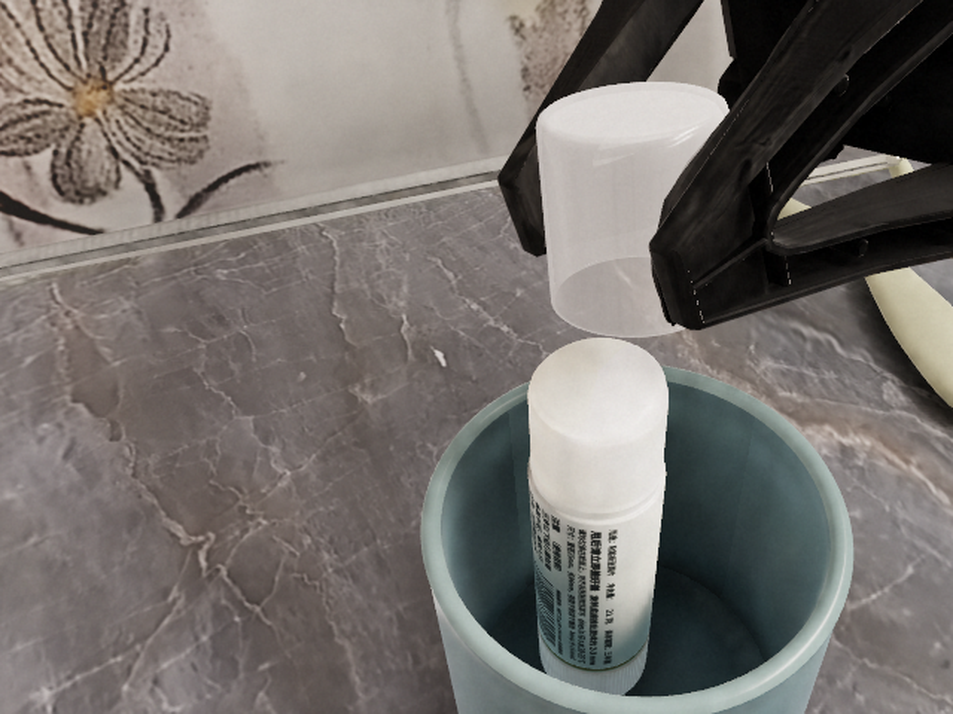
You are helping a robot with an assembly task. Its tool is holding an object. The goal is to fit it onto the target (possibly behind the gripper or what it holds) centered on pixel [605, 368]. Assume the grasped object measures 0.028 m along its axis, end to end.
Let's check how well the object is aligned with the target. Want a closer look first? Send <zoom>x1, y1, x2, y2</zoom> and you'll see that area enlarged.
<zoom>413, 0, 953, 540</zoom>
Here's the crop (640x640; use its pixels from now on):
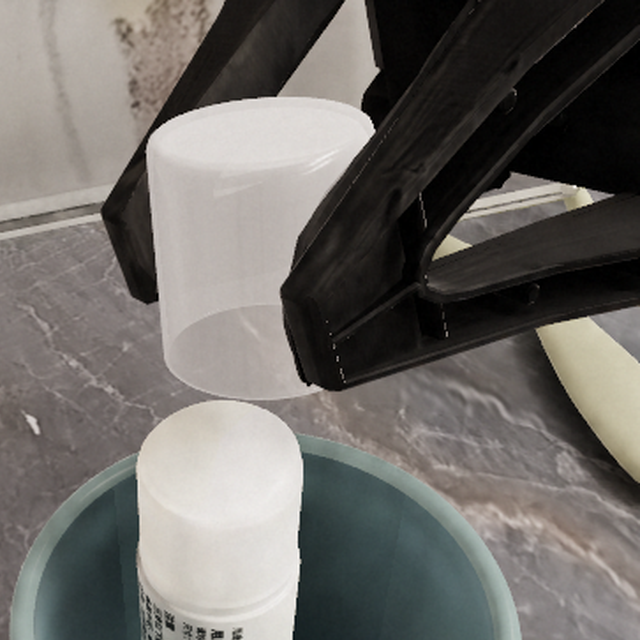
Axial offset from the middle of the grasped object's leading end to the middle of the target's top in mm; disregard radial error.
17.7 mm
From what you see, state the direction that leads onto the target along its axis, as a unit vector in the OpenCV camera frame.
[0.09, 0.71, 0.69]
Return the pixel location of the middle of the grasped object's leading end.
x=265, y=347
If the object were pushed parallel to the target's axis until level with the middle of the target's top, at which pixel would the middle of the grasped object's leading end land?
x=261, y=446
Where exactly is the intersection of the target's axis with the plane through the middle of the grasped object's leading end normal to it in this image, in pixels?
x=229, y=339
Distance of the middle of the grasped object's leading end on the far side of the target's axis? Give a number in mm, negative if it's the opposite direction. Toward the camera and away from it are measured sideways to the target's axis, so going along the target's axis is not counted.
-1.6
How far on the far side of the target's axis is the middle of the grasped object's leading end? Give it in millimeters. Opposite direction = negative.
-1.6
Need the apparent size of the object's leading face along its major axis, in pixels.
207
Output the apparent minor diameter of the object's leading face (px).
98
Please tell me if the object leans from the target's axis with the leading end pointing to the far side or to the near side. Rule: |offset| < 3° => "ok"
Near side
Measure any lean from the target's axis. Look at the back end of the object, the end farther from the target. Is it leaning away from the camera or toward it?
Away
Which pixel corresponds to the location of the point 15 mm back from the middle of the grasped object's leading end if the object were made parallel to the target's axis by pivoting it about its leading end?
x=270, y=248
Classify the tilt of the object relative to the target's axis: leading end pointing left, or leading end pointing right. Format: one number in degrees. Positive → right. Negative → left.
3.7
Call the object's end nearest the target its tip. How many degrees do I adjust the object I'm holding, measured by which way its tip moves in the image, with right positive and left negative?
-3.7°
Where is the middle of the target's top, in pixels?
x=228, y=437
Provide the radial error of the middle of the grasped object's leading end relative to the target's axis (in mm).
4.8
